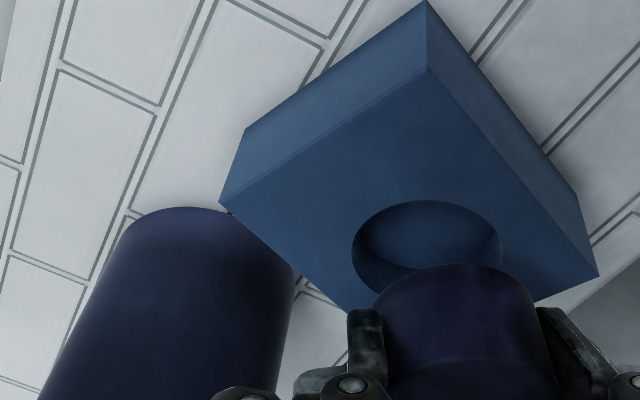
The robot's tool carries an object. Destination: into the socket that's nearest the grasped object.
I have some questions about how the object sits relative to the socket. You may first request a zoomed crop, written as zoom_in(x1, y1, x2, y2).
zoom_in(290, 80, 610, 400)
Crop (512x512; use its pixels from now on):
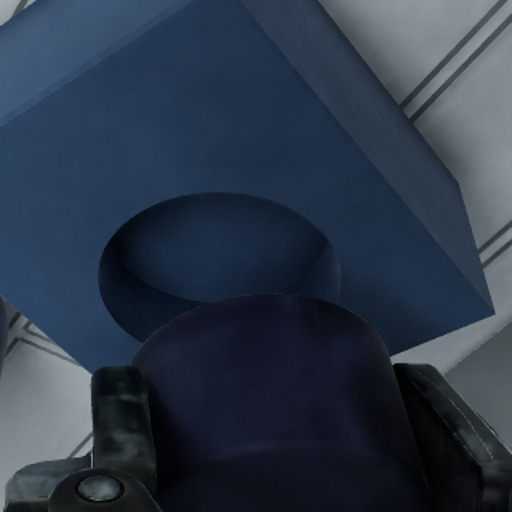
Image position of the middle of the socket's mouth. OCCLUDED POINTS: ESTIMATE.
(217,284)
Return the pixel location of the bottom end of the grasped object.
(255,377)
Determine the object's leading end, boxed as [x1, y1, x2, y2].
[125, 290, 388, 451]
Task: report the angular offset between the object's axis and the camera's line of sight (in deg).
53.1°
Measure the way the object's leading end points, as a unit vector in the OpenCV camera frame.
[0.01, -0.67, 0.74]
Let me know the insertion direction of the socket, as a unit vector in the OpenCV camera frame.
[0.12, -0.64, 0.76]
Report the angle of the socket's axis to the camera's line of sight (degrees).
44.8°
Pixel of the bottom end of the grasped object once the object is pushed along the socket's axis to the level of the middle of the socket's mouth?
(251,280)
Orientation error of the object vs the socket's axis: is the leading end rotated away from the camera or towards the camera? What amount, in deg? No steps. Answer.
Towards, 2.9°
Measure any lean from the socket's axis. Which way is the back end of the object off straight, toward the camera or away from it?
Away from the camera, by 2.9°.
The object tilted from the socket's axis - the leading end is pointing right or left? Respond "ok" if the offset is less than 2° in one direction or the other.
Left
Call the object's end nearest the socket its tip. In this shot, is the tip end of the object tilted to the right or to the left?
It's tilted to the left.
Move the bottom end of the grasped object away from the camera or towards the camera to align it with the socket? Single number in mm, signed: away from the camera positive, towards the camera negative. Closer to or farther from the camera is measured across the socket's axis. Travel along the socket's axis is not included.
0.9
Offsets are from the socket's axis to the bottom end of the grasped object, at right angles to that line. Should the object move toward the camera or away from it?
away
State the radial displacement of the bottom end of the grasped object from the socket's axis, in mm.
6.0 mm
